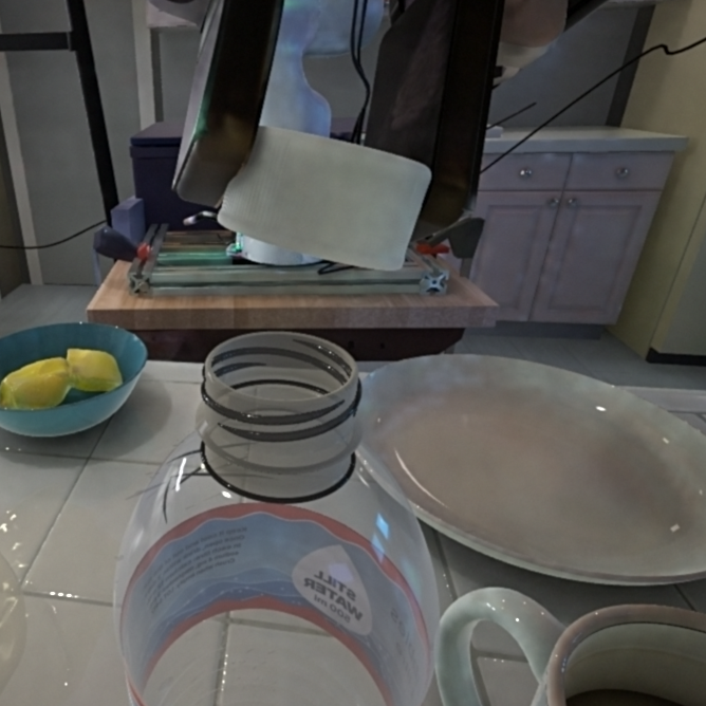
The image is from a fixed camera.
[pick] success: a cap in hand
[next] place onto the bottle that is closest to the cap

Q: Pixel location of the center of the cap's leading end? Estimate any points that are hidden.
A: (307, 242)
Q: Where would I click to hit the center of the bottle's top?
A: (280, 361)
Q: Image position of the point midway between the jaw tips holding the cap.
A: (309, 210)
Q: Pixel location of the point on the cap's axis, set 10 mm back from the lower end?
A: (329, 168)
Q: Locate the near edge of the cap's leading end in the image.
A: (312, 257)
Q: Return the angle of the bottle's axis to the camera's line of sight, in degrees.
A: 62
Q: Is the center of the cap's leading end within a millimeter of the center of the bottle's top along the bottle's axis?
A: no
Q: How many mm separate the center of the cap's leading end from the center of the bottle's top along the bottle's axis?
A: 19.6 mm
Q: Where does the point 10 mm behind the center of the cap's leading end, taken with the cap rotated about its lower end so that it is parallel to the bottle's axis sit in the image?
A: (311, 167)
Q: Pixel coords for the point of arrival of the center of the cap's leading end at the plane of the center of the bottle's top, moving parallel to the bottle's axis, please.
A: (299, 366)
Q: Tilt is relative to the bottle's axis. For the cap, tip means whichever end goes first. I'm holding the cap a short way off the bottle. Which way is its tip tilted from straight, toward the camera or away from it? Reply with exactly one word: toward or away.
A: toward
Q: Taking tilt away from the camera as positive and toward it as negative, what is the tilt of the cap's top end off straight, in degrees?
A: +9°
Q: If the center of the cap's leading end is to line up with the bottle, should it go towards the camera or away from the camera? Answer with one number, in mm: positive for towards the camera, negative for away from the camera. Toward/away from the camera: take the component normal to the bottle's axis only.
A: -1.1
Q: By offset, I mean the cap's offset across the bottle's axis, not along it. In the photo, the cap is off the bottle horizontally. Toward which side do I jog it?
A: The left side
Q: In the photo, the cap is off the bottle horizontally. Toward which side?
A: The right side
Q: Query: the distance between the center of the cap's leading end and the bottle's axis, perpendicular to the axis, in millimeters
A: 3.2
